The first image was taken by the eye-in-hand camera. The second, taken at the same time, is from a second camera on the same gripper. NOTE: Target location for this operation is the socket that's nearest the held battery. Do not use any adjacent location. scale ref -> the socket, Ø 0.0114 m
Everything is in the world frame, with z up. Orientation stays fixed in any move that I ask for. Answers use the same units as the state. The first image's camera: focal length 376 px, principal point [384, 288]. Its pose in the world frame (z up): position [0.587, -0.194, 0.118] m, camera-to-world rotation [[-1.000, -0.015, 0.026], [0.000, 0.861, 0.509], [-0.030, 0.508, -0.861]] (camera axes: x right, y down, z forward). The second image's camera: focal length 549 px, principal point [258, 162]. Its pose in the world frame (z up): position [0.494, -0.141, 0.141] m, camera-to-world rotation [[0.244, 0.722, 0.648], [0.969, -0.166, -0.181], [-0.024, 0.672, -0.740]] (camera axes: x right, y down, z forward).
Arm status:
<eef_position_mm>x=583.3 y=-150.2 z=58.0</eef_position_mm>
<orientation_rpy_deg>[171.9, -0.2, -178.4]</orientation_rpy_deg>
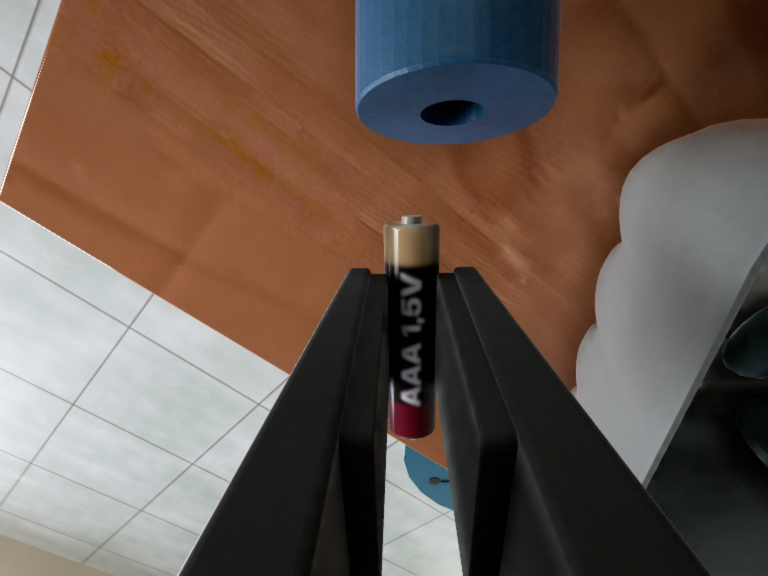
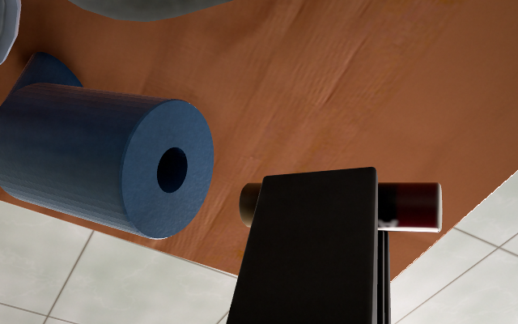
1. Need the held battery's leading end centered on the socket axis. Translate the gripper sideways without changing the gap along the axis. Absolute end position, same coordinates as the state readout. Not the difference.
x=576.2 y=-150.1 z=57.8
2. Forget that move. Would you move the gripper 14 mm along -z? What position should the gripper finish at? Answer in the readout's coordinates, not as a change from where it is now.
x=583.3 y=-150.2 z=44.0
